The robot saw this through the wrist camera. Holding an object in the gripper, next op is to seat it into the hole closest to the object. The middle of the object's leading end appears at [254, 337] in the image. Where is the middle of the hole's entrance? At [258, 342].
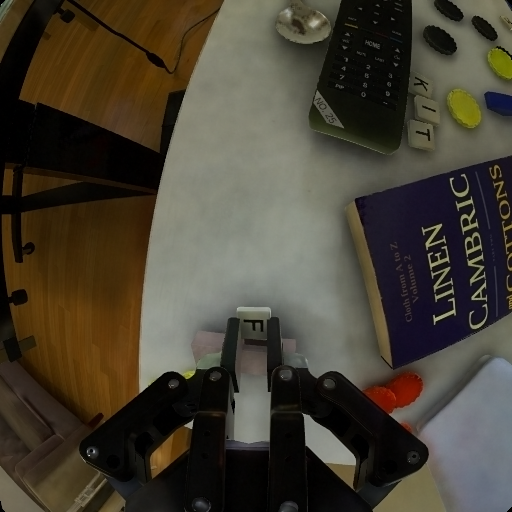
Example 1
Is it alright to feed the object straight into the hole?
No. Swing the object's back end 8 degrees toward the camera, pivoting on its leading end. Twist it 4 degrees clockwise, as seen from its back end. Shift the object 2.4 mm right and 5.9 mm away from the camera. Then push it straight in.
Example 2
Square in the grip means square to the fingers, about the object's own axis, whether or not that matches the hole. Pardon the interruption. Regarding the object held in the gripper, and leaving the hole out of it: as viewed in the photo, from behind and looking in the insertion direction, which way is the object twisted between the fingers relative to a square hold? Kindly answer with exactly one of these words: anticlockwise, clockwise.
clockwise
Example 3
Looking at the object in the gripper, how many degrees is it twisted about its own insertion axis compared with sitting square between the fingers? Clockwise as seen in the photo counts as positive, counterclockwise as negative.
5°
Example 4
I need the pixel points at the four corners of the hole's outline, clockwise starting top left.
[244, 338], [274, 340], [273, 346], [242, 344]
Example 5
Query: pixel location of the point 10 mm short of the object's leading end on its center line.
[253, 323]
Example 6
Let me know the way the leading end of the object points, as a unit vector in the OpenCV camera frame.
[0.03, 0.97, 0.23]
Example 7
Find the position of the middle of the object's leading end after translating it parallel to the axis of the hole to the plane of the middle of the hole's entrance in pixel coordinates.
[254, 349]
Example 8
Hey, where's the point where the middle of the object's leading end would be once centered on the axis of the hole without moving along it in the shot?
[258, 331]
